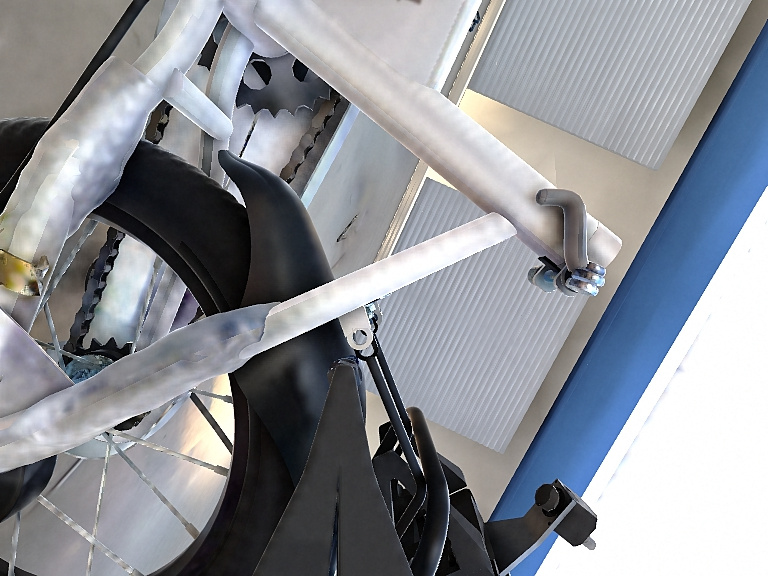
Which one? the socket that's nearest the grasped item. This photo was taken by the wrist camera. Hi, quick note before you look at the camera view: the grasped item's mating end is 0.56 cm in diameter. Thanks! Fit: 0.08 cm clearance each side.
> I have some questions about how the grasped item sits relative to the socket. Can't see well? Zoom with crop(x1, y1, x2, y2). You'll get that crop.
crop(320, 290, 420, 390)
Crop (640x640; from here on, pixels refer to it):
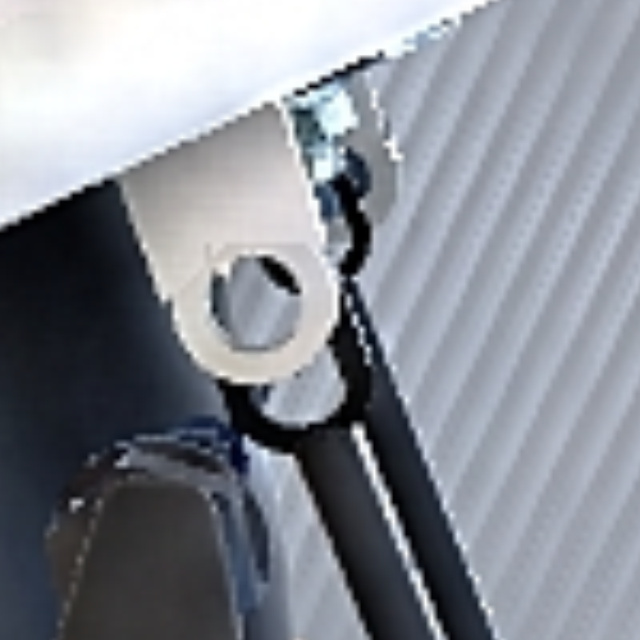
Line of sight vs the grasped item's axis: 16°
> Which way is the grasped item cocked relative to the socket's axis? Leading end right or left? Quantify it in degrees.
Unclear from this view: somewhere between 4° left and 26° right. I'd look again from closer, or from another side.
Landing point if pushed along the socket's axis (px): (251, 359)
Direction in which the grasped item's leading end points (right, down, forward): [0.04, -0.05, 1.00]
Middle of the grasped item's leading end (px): (203, 462)
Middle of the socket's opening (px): (253, 304)
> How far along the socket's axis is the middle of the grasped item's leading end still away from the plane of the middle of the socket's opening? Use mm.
Unclear from nearly end-on: probably 14 to 32 mm. A look from the side would settle it.
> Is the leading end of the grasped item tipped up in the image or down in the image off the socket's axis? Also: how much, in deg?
Can't tell exactly from this view: somewhere between 25° up and 6° down. I'd look again from closer, or from another side.
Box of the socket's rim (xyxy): [204, 255, 302, 352]
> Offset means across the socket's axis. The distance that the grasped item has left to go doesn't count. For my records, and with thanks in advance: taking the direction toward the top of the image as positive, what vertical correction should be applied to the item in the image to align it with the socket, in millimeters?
+4.2 mm
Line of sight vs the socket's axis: 13°
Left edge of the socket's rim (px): (204, 303)
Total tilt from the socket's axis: 1°
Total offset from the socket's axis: 4.2 mm
